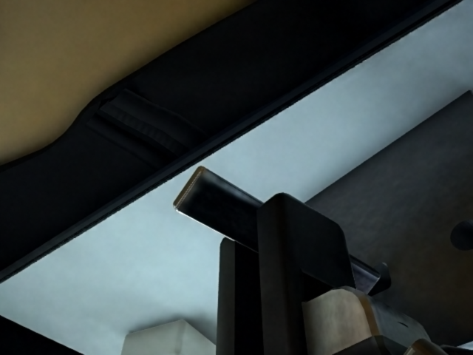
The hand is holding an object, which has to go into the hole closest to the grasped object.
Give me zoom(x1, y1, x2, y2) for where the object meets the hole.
zoom(330, 230, 440, 340)
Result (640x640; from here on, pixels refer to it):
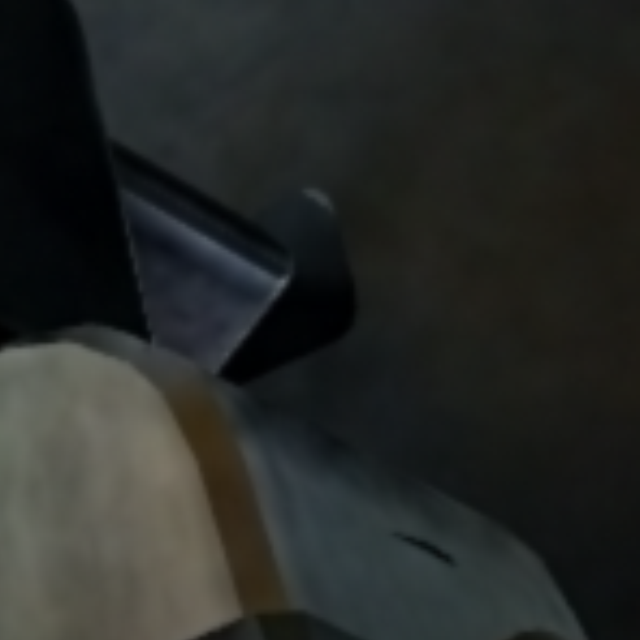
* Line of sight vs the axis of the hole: 43°
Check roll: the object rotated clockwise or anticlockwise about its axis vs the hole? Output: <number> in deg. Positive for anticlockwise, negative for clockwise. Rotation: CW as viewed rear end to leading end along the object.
29
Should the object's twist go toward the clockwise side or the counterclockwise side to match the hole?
clockwise
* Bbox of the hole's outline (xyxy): [75, 176, 366, 450]
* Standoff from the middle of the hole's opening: 2 mm
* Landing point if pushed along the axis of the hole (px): x=240, y=350
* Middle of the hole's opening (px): x=211, y=315
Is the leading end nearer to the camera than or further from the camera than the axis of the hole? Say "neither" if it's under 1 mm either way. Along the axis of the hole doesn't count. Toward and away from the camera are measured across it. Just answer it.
Nearer
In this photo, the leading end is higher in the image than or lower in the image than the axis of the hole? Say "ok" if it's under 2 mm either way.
ok
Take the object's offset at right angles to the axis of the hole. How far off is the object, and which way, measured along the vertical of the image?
1 mm toward the bottom
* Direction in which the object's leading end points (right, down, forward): [0.76, 0.47, 0.44]
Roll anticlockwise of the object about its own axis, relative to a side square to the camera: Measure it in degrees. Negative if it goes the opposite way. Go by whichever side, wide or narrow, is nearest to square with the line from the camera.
-12
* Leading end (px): x=213, y=334
